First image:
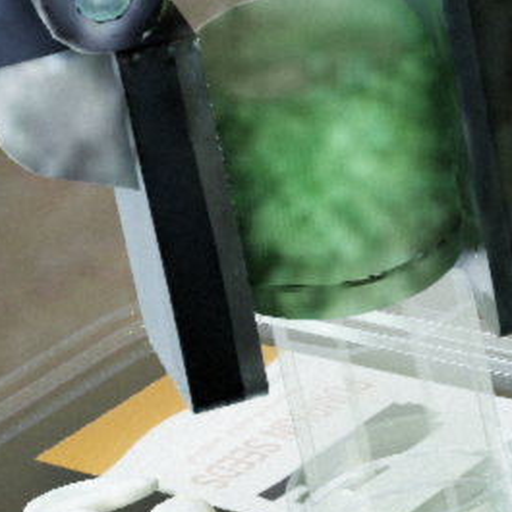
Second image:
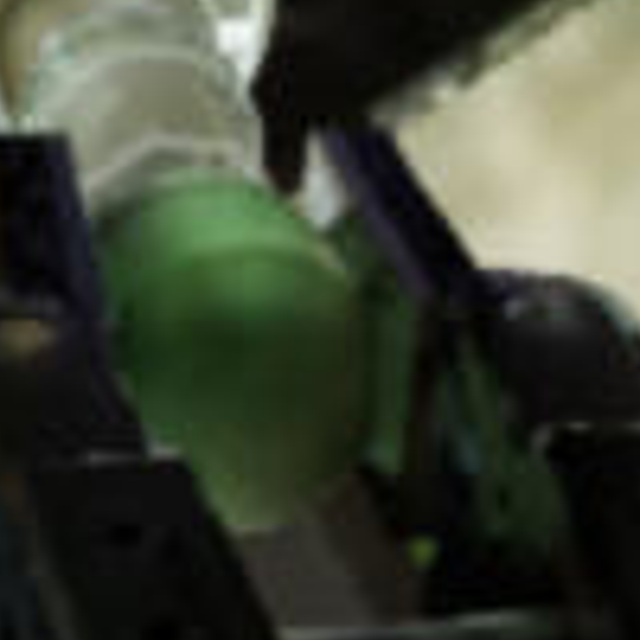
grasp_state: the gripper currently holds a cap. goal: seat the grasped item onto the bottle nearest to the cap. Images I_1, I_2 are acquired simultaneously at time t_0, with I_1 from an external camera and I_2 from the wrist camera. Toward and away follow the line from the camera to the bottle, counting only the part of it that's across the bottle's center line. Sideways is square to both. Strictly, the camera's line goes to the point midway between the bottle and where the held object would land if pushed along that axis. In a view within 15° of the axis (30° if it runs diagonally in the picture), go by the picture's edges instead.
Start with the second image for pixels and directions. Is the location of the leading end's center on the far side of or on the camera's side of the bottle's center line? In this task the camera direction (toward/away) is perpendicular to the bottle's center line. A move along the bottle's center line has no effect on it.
far side
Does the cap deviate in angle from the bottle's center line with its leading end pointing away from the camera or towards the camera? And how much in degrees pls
8° away
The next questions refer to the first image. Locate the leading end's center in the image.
[337, 250]
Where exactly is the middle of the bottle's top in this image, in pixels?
[371, 307]
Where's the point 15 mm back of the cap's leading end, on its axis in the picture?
[315, 116]
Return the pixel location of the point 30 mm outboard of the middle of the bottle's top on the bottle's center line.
[308, 18]
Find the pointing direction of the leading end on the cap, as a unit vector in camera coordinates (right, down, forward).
[0.10, 0.86, 0.50]
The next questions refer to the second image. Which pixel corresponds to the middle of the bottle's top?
[173, 233]
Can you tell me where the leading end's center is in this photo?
[192, 301]
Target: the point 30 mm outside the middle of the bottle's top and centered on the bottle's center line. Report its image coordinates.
[236, 403]
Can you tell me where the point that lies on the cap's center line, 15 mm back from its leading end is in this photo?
[221, 363]
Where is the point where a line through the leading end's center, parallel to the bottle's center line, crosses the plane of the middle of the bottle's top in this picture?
[184, 277]
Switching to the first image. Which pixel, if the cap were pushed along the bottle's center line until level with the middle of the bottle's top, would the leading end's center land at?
[347, 293]
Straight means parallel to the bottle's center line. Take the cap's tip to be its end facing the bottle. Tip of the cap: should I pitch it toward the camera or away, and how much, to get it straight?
Toward, 8°
